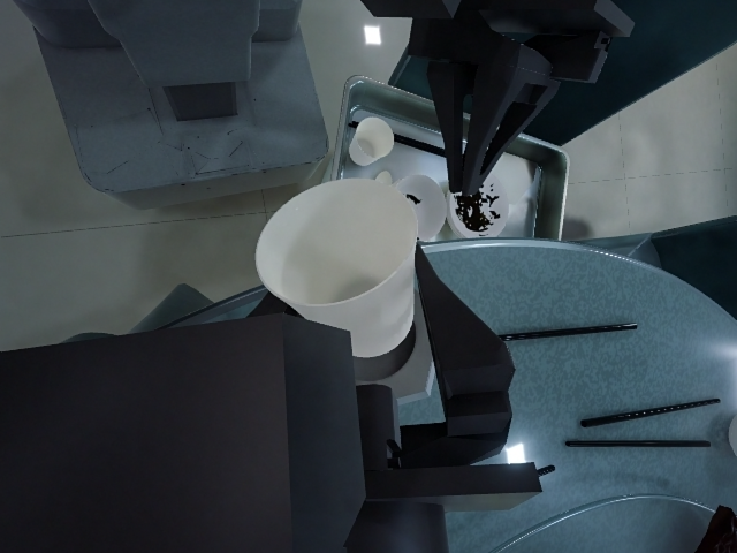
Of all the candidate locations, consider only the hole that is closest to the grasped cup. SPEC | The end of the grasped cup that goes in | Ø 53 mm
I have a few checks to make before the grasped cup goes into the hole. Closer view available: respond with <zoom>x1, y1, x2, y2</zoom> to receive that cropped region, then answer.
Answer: <zoom>250, 200, 480, 430</zoom>
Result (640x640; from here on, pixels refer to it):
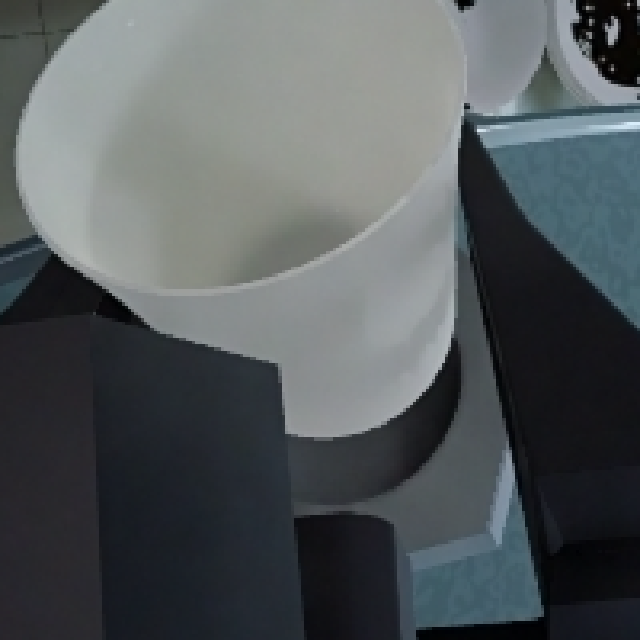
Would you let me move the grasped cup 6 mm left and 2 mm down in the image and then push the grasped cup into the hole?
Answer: No. Tilt the grasped cup's tail end 10 deg down in the image, pivoting on its leading end. Then make that move, and push it straight in.
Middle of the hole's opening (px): (334, 373)
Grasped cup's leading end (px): (333, 326)
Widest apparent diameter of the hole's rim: 256 px
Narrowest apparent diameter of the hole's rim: 241 px
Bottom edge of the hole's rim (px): (334, 505)
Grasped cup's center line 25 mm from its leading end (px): (306, 262)
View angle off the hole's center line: 19 deg
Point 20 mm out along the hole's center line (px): (314, 348)
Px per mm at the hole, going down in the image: 4.2
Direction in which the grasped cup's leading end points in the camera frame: [0.21, 0.57, 0.80]
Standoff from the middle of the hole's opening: 28 mm
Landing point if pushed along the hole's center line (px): (359, 362)
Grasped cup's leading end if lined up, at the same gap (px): (306, 338)
